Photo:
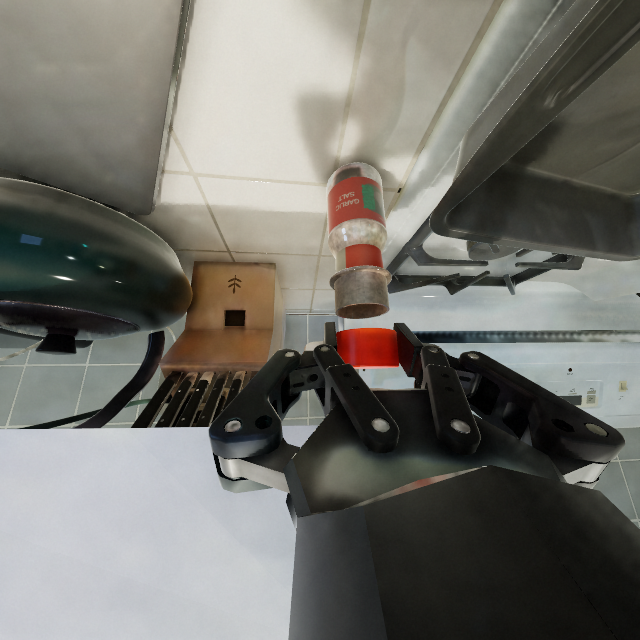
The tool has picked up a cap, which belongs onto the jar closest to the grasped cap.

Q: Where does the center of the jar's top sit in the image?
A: [361, 311]
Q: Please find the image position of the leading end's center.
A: [364, 333]
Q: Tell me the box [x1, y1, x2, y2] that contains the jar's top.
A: [335, 302, 389, 319]
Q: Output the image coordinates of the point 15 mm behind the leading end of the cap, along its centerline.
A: [365, 355]
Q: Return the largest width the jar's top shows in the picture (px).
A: 54
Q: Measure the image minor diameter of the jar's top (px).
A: 16
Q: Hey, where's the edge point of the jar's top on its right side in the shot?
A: [389, 309]
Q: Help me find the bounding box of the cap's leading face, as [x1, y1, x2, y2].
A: [334, 327, 396, 338]
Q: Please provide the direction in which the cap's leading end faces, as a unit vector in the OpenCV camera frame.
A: [-0.01, -0.97, 0.24]
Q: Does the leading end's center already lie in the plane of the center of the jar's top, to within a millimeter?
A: no
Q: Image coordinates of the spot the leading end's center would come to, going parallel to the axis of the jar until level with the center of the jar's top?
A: [363, 313]
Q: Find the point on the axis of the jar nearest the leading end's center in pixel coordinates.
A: [363, 332]
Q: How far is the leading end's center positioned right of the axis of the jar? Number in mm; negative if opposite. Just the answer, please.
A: +0.8
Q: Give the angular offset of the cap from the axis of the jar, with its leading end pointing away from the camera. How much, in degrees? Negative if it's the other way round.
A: -2
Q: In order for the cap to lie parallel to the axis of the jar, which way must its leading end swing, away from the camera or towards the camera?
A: away
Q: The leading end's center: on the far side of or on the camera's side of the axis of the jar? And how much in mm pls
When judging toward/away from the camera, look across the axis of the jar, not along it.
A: Unclear from this view: somewhere between 2.0 mm to the camera's side and 9.0 mm to the far side. I'd look again from closer, or from another side.
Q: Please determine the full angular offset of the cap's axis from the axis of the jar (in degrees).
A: 2
